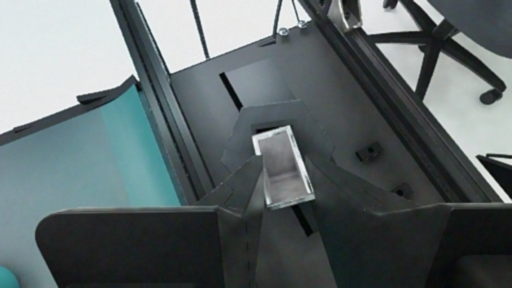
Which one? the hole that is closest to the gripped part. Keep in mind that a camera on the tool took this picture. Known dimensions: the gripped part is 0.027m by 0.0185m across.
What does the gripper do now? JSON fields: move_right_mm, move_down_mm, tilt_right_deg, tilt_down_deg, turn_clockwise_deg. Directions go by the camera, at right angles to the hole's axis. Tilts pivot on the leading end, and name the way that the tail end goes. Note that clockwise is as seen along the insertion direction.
{"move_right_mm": 0.0, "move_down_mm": -0.2, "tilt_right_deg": 0, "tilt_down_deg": 0, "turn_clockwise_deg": 9}
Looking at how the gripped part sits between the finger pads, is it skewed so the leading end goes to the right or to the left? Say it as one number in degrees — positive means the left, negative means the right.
-1
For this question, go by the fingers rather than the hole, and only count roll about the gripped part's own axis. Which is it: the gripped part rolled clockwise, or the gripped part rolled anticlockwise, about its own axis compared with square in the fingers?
anticlockwise
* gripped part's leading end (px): [277, 156]
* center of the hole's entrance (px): [277, 153]
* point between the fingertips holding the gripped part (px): [280, 165]
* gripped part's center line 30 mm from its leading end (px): [282, 172]
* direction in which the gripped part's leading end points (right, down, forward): [0.03, -0.15, 0.99]
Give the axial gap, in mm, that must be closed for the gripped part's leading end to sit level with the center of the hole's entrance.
Unclear from nearly end-on: probably 0 to 12 mm. A look from the side would help.
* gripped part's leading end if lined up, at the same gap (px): [277, 155]
